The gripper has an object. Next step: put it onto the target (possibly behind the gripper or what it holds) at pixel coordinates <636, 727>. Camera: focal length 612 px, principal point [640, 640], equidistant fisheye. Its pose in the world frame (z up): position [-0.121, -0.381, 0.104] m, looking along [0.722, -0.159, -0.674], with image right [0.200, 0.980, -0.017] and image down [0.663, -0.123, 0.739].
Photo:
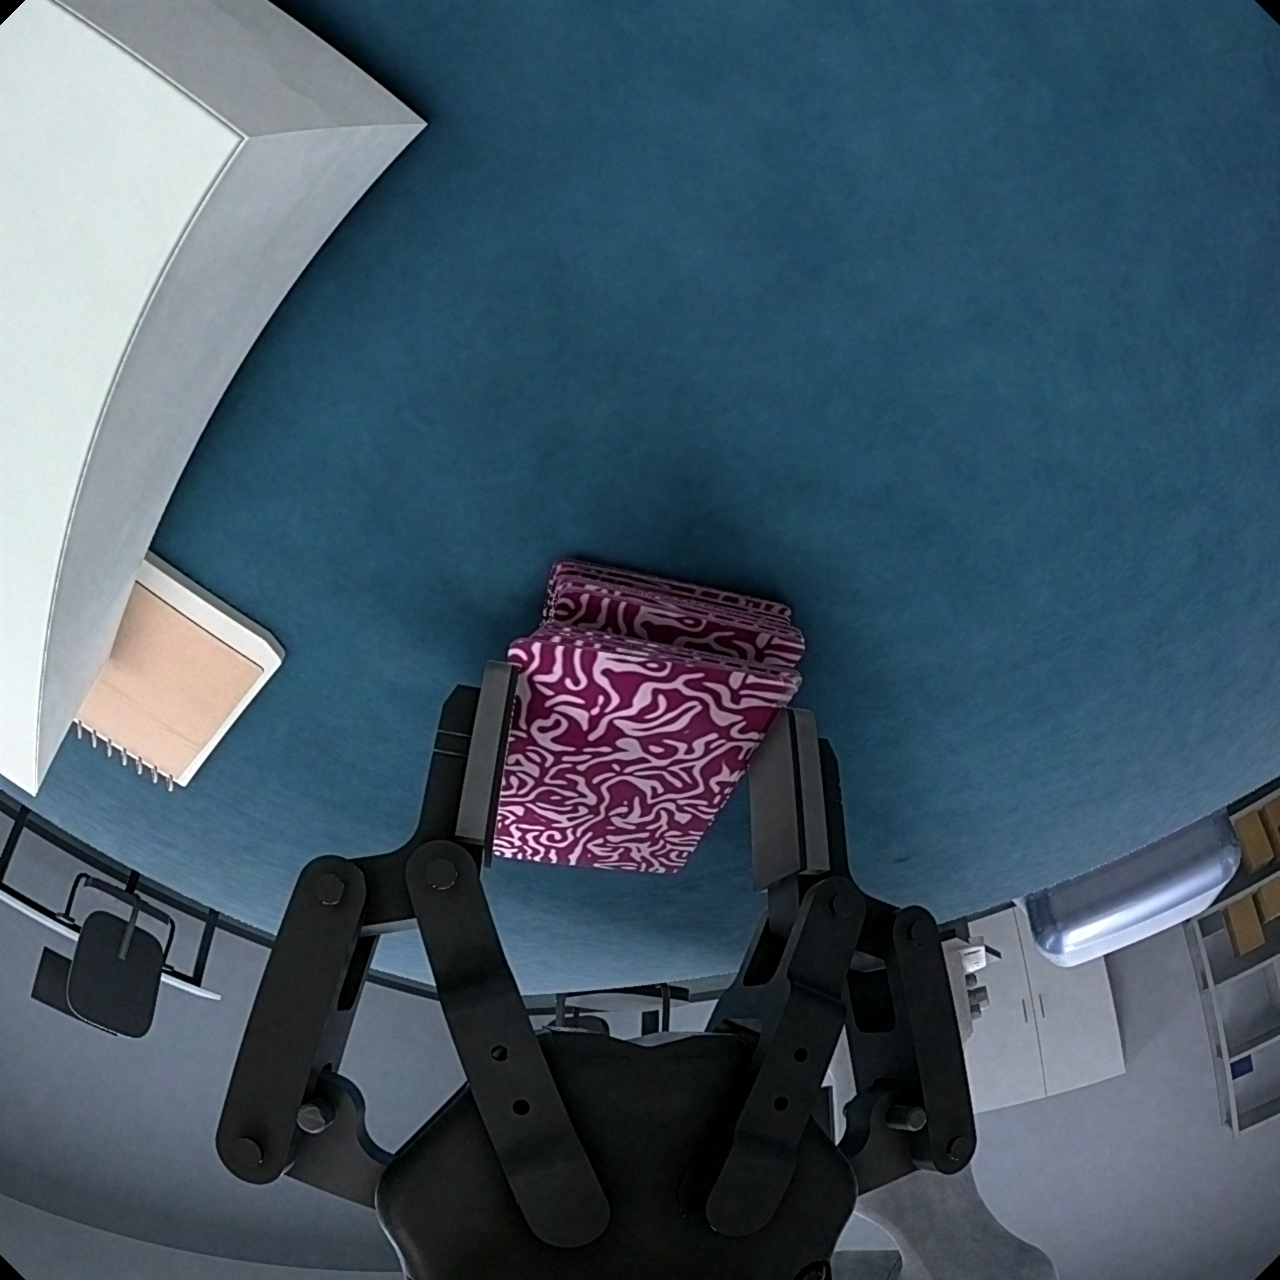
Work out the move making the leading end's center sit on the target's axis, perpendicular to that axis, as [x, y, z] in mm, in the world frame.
[1.7, 2.3, 0.0]

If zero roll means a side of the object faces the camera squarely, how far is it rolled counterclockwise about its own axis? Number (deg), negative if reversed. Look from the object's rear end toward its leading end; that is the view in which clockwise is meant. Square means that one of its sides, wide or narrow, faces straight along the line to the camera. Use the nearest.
-15

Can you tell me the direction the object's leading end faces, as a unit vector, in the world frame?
[0.10, -0.06, -0.99]

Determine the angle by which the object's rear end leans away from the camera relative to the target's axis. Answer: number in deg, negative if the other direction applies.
-6

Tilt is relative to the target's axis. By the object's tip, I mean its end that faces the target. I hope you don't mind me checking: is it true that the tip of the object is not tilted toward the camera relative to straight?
Yes

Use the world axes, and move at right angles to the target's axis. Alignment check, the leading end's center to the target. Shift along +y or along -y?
+y

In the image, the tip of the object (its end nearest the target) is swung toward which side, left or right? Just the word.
left

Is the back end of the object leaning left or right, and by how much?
Right, 2°
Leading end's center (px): [624, 773]
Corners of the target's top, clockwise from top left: [559, 586], [811, 643], [683, 811], [509, 784]
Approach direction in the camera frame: [0.02, -0.74, 0.67]
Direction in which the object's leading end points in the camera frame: [-0.02, -0.66, 0.75]
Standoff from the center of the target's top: 0.0147 m
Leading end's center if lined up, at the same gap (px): [634, 775]
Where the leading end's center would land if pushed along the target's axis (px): [626, 724]
